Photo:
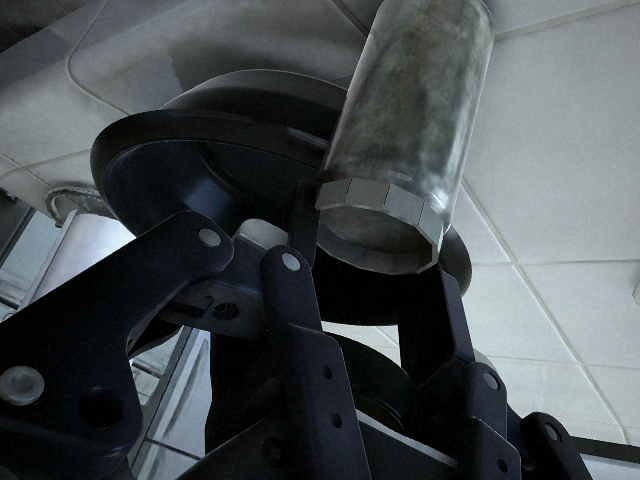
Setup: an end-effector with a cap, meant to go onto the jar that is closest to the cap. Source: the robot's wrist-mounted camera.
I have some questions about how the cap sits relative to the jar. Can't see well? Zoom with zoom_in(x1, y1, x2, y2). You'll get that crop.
zoom_in(150, 90, 540, 480)
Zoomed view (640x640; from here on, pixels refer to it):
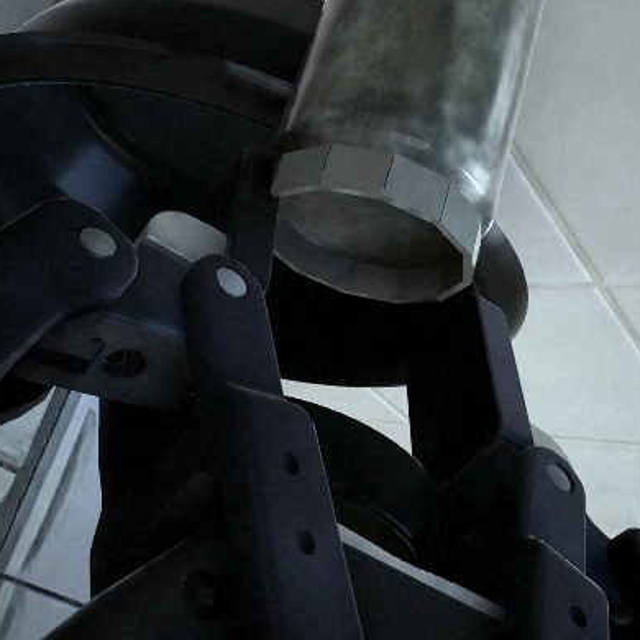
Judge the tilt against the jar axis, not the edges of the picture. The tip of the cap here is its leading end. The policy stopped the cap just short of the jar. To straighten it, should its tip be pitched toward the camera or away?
Its tip should be pitched toward the camera.
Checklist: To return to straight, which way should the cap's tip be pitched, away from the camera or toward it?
The tip should be pitched 12° toward the camera.
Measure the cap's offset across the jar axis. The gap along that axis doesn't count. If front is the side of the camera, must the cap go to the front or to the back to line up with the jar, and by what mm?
To the front, 3.0 mm.
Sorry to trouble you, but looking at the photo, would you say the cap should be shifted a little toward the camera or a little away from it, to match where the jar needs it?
toward
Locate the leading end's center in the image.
[296, 469]
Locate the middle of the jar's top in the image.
[360, 249]
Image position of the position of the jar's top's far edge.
[347, 293]
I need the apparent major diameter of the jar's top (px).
228 px
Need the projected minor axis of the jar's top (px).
102 px
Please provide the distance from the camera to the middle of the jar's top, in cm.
15.7 cm
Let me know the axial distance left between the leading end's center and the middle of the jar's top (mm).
38.2 mm
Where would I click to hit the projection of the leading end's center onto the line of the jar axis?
[297, 464]
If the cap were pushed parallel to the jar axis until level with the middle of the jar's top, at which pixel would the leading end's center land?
[359, 257]
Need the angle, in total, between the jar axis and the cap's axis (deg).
12°
